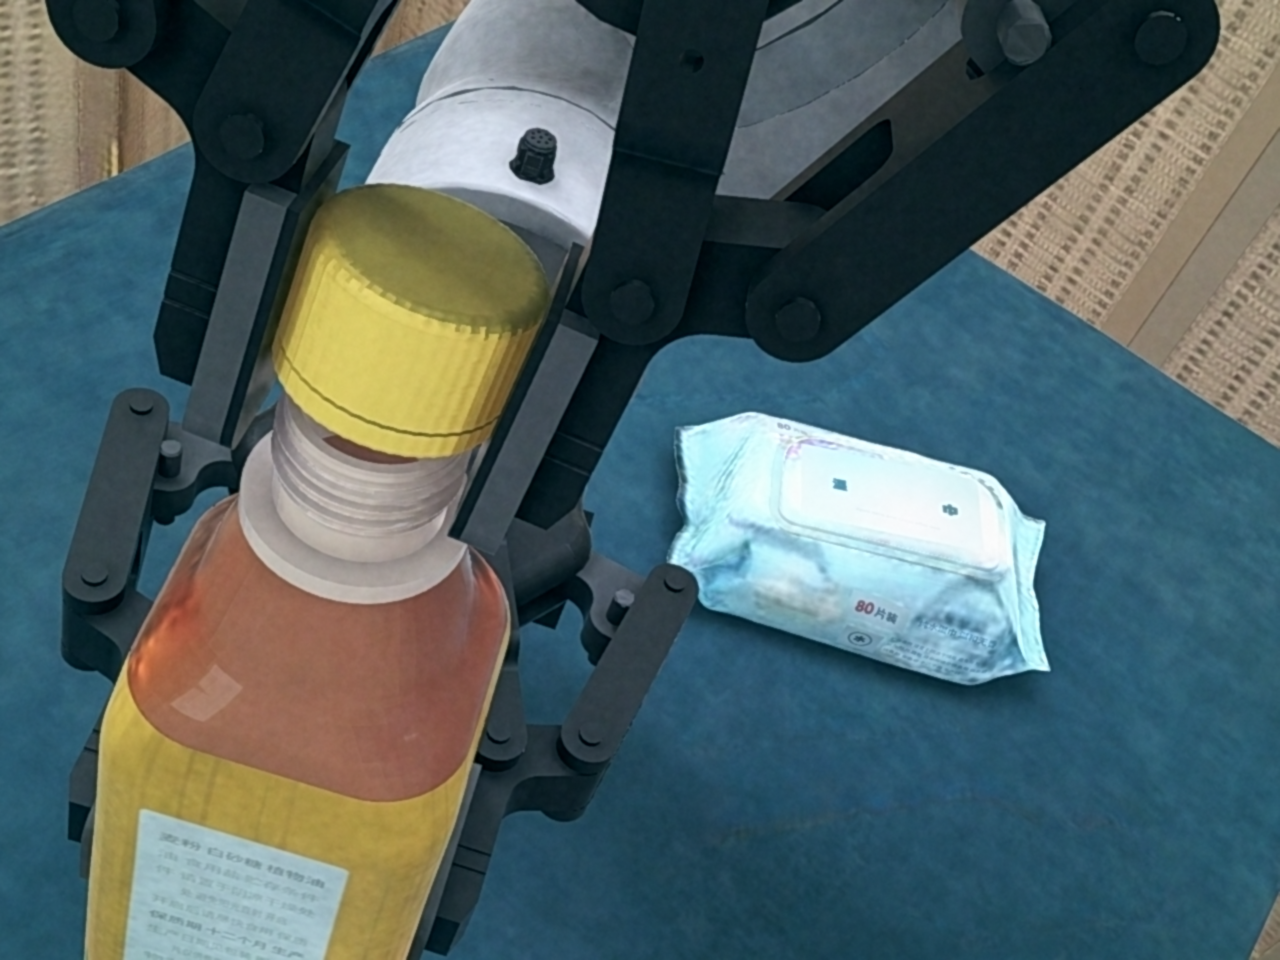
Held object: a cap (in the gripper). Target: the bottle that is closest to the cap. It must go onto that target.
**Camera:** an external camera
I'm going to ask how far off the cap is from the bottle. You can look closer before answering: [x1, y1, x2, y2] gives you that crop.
[240, 240, 600, 600]
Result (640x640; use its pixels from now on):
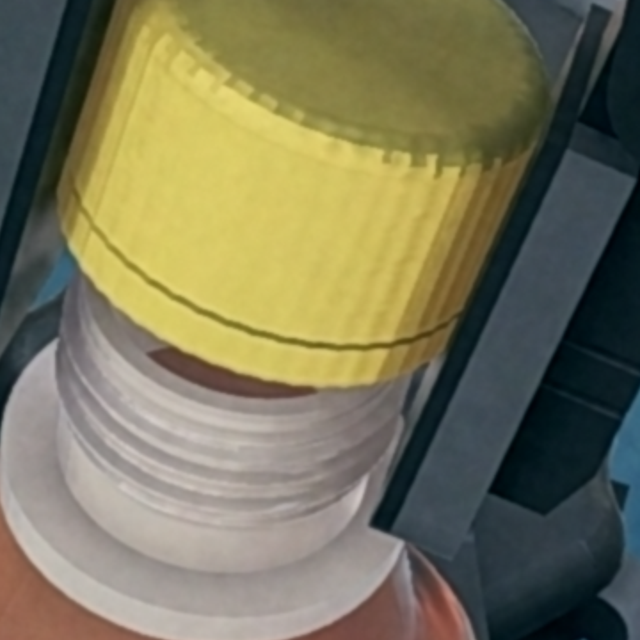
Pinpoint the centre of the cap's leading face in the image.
(263, 250)
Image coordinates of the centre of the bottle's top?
(250, 291)
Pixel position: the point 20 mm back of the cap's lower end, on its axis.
(345, 30)
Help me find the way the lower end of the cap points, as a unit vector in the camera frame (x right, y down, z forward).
[-0.38, 0.72, 0.58]
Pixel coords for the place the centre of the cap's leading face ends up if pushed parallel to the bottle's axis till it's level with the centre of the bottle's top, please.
(250, 309)
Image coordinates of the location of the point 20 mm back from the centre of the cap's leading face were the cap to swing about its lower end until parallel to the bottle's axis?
(309, 45)
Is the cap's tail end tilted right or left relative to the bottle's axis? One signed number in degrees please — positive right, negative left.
6
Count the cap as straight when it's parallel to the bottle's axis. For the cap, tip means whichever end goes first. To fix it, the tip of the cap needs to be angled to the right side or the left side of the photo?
It needs to be angled to the right side.
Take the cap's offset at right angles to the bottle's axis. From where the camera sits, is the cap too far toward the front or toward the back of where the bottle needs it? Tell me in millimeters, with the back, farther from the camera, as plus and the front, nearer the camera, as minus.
-1.8 mm
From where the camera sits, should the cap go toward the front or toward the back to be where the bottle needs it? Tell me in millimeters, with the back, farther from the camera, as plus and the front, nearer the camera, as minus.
+1.8 mm
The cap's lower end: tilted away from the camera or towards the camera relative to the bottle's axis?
towards
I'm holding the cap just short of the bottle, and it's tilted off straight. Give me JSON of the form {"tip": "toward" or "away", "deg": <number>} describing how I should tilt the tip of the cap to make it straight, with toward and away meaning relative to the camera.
{"tip": "away", "deg": 8}
